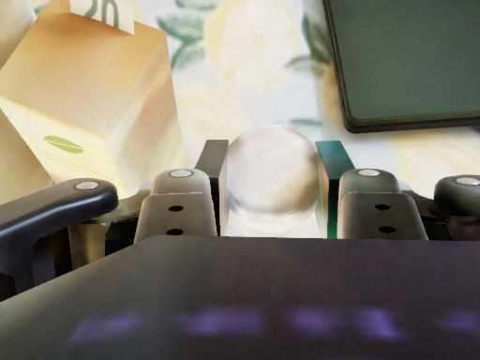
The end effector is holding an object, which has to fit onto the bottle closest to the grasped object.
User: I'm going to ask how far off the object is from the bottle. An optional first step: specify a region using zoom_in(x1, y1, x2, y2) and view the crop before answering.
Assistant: zoom_in(180, 130, 340, 290)
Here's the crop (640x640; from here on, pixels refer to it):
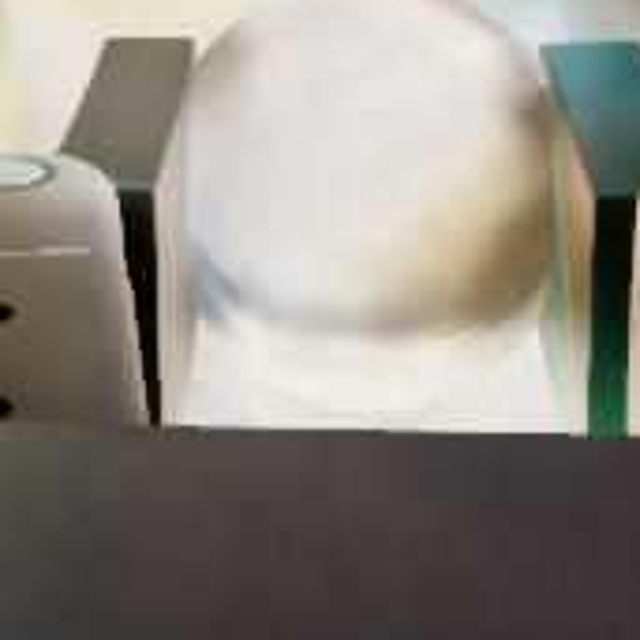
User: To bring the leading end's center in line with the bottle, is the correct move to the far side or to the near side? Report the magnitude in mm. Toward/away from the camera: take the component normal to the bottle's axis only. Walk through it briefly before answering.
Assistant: Leading end at x=367, y=229, bottle at x=386, y=310
Gap along the axis ≈ 3.2 mm
Pushed straight on, it lands at x=364, y=247
Its miss has a component of 57.7 px to the far side
Scale that way ≈ 12.4 px/mm
Offset = 57.7 / 12.4 = 4.7 mm
Answer: near side, 4.7 mm
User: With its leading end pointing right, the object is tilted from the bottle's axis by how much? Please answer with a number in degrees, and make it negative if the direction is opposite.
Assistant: 2
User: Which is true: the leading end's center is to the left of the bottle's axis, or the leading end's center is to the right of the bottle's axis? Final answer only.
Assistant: left
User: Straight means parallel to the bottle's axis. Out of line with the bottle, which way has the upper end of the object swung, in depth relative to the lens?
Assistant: Toward the lens
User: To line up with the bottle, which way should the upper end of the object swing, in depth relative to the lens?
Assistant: Away from the lens
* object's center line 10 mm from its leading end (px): x=368, y=180
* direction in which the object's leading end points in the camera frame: [0.04, 0.36, 0.93]
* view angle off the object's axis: 20 degrees
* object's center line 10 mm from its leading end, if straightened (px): x=376, y=170
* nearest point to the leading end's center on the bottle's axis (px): x=389, y=293
